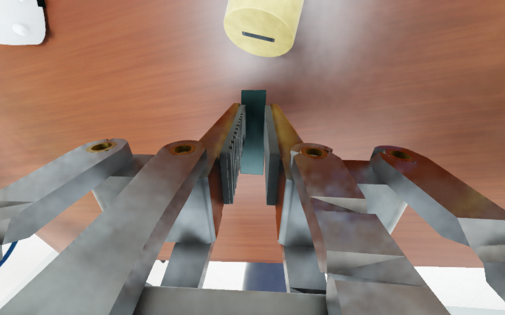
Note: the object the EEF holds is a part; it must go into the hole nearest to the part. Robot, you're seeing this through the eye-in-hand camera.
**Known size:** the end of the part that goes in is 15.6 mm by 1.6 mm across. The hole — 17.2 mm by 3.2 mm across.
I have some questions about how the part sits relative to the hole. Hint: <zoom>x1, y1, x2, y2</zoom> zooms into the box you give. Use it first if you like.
<zoom>100, 0, 320, 220</zoom>
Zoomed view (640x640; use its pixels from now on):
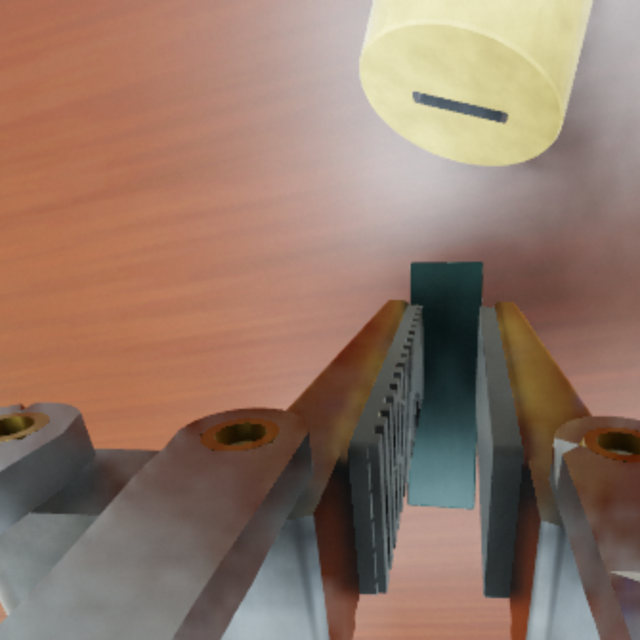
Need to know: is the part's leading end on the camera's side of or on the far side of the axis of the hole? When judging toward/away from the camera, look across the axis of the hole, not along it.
Far side
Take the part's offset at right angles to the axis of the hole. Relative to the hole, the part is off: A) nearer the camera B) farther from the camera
B
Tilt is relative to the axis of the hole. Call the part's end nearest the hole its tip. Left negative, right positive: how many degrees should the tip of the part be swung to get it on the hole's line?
13°
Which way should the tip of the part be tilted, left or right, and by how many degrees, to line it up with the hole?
Right, 13 degrees
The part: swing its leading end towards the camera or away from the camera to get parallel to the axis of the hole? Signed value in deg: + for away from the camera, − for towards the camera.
+7
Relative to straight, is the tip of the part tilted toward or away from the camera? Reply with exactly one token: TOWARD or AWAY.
TOWARD
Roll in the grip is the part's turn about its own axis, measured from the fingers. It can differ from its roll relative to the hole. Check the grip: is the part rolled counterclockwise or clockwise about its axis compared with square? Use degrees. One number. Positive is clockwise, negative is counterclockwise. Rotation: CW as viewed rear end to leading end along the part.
-8
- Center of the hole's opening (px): (460, 107)
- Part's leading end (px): (446, 262)
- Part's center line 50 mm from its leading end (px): (441, 491)
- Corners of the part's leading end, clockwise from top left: (410, 261), (483, 261), (483, 262), (411, 263)
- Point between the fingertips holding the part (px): (450, 356)
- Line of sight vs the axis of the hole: 59 degrees
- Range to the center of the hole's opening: 12.8 cm
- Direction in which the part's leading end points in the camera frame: [0.02, -0.99, -0.17]
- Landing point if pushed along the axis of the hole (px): (479, 126)
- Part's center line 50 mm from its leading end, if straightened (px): (391, 490)
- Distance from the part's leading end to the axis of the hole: 6 mm
